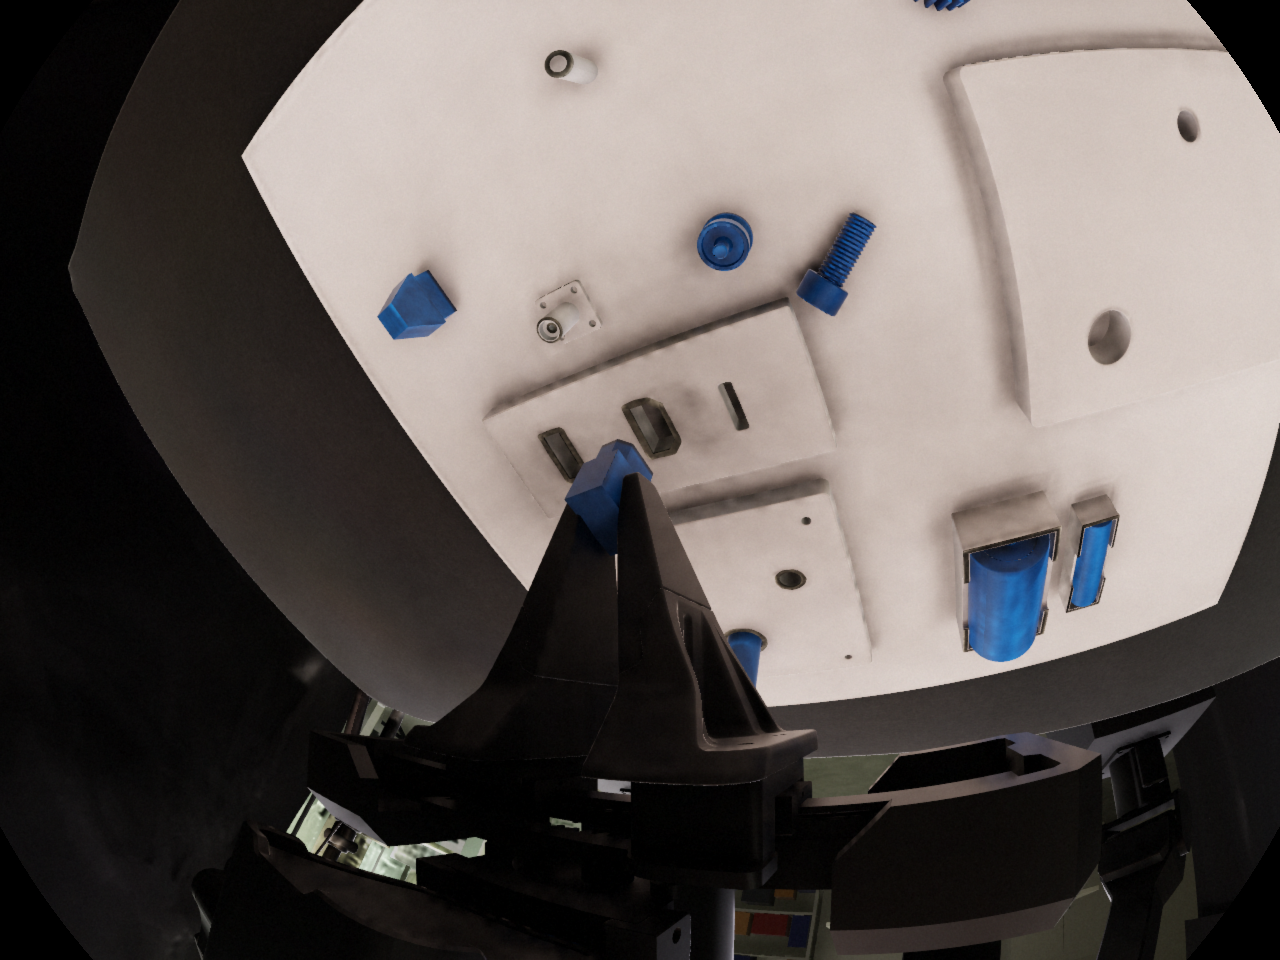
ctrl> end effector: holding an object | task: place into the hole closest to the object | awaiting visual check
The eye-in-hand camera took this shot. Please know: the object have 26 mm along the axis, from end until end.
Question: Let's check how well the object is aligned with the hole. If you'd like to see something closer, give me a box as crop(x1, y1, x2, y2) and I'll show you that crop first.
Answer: crop(550, 330, 750, 530)
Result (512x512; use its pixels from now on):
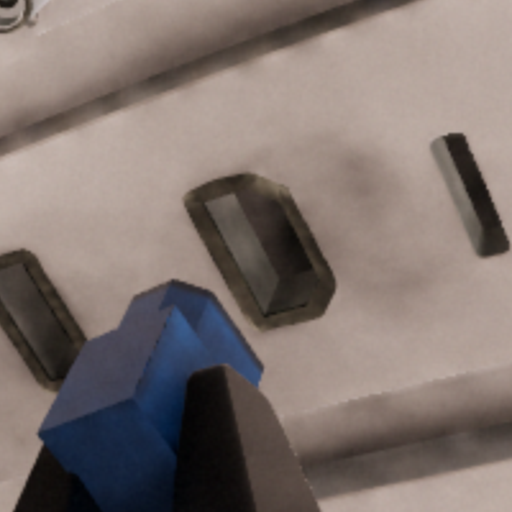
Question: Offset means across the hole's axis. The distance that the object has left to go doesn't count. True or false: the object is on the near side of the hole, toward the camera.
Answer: True
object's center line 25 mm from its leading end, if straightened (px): (141, 489)
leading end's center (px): (207, 342)
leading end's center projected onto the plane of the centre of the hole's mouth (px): (255, 234)
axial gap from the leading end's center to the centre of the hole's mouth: 23.9 mm
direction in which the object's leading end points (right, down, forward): [0.23, -0.60, 0.76]
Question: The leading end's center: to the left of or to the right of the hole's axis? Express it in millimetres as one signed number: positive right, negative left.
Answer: -2.2
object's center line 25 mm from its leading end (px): (144, 490)
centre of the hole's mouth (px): (266, 251)
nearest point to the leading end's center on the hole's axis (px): (219, 361)
